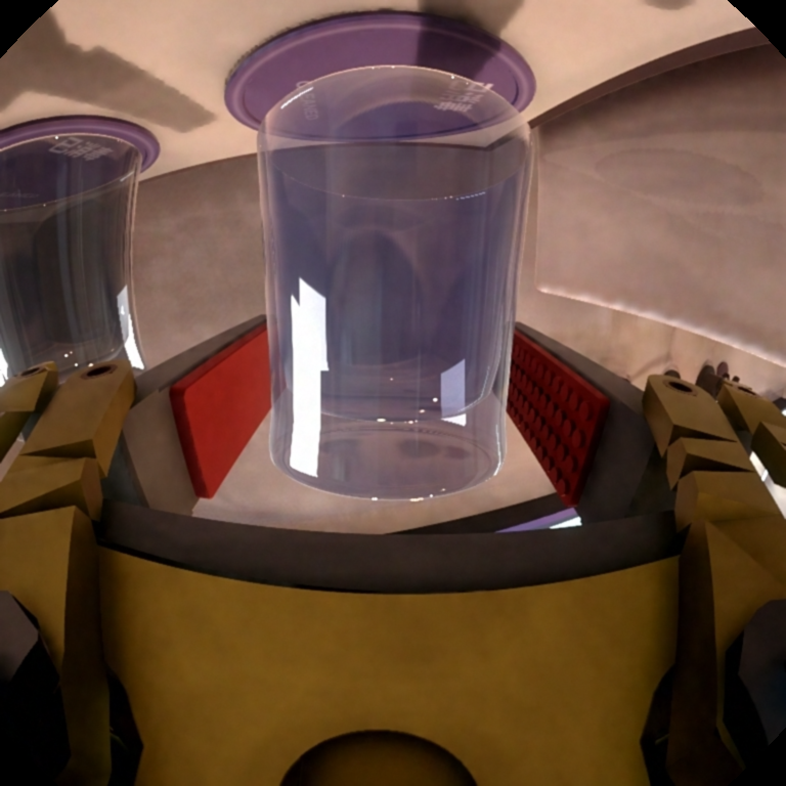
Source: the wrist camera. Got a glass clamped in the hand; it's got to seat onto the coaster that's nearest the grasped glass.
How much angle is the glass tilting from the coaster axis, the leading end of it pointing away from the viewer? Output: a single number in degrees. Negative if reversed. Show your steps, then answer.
If it were straight, the glass would be seen about 74° from end-on
It's seen about 60° from end-on
Its tail end leans 74 - 60 = 14° toward the viewer, so its leading end points away from the viewer
So: 14
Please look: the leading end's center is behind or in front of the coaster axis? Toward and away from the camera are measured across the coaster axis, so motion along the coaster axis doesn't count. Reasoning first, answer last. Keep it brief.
Leading end at (395, 152), coaster at (380, 99)
Gap along the axis ≈ 19.5 mm
Pushed straight on, it lands at (393, 93)
Its miss has a component of 5.1 px toward the viewer
Scale that way ≈ 1.3 px/mm
Offset = 5.1 / 1.3 = 3.9 mm
So: In front
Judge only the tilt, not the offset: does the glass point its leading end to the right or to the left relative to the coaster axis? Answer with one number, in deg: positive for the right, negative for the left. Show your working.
Leading end at (395, 152)
50 mm back along its center line: (389, 326)
If it were straight, that would be at (401, 322)
The difference has a component of 11.9 px to the left
At about 3.64 px/mm, that's 11.9 / 3.64 = 3.3 mm
Its tail end leans asin(3.3 / 50) = 4° that way, so its leading end points to the right
So: 4
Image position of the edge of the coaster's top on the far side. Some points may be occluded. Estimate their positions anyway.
(384, 140)
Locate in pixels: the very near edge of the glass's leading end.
(398, 63)
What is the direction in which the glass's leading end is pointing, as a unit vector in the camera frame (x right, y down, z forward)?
[0.03, -0.99, -0.15]
